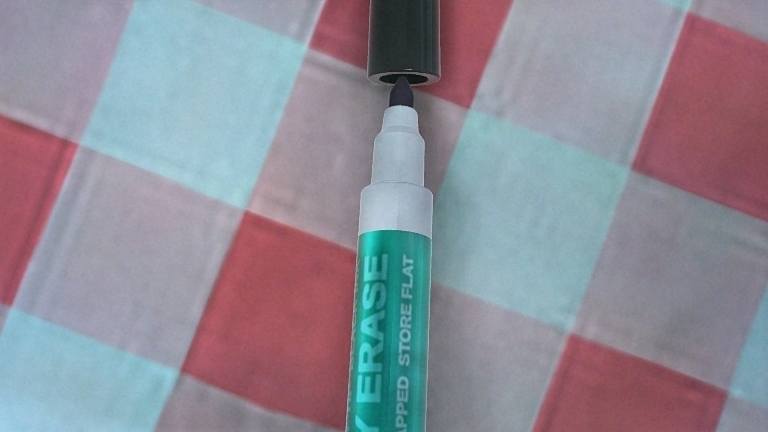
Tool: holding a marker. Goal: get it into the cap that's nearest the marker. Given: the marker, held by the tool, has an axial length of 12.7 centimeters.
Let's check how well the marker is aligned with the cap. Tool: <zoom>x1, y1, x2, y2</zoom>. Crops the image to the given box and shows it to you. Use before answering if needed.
<zoom>300, 30, 510, 240</zoom>
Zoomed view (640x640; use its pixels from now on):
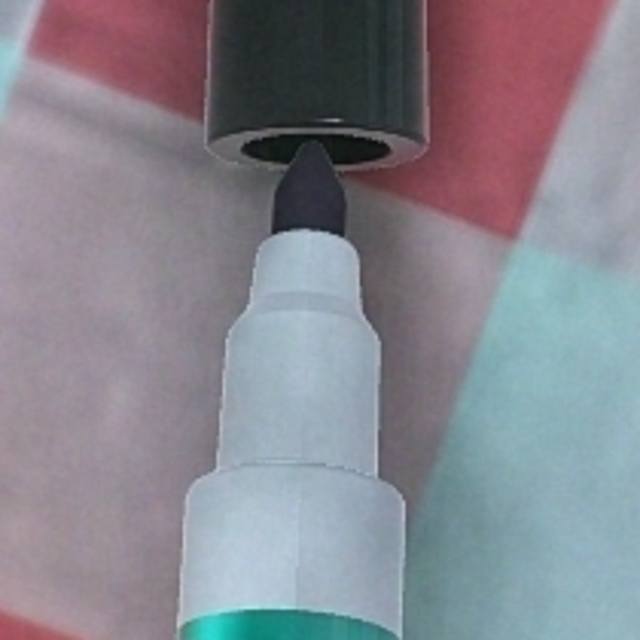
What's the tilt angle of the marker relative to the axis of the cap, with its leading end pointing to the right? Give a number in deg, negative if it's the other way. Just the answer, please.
+2
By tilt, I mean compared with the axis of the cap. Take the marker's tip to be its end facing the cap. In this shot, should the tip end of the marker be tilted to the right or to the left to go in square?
It should be tilted to the left.
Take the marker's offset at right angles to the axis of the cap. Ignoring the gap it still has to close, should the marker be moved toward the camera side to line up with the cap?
No
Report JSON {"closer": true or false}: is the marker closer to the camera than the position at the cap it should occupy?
{"closer": true}
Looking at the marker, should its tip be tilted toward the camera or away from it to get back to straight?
toward
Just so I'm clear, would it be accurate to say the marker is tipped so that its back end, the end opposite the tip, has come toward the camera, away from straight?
Yes
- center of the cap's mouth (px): (316, 150)
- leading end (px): (312, 144)
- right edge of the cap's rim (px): (391, 150)
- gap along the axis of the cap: 1.1 mm
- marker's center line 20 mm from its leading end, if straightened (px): (308, 428)
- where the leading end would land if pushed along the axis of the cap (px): (312, 128)
